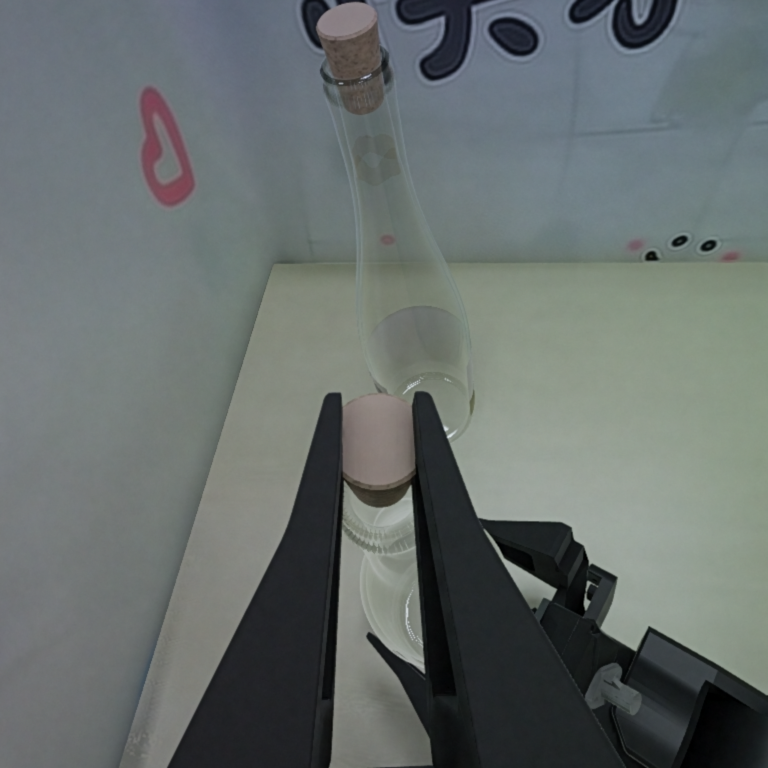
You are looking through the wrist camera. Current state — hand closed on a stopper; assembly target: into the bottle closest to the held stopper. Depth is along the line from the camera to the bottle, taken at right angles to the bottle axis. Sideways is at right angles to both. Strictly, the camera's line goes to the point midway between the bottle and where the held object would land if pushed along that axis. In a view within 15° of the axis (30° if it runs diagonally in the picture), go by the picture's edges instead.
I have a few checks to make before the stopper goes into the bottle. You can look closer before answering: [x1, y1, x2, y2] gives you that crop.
[270, 410, 460, 600]
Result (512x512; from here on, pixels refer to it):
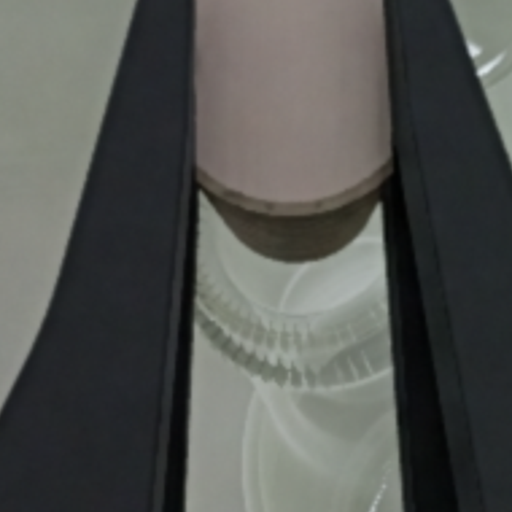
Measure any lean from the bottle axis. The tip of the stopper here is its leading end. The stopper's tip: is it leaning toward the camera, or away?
away
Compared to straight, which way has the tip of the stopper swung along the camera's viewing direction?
Away from the camera
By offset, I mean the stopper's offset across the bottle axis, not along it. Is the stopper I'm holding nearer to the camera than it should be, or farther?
It's farther than it should be.
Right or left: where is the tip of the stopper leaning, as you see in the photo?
left
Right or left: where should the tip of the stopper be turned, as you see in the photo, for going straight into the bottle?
right
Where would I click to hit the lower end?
(296, 183)
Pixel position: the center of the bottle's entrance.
(300, 208)
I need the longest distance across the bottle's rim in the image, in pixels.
215
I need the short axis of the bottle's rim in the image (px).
200
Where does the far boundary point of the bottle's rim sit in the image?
(254, 121)
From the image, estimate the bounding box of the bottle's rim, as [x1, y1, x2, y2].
[197, 107, 407, 315]
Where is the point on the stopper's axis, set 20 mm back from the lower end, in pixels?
(293, 125)
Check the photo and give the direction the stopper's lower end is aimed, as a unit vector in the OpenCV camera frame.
[0.01, 0.42, 0.91]
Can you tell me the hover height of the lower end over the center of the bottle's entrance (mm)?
2
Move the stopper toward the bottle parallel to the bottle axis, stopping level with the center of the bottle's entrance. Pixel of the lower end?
(300, 190)
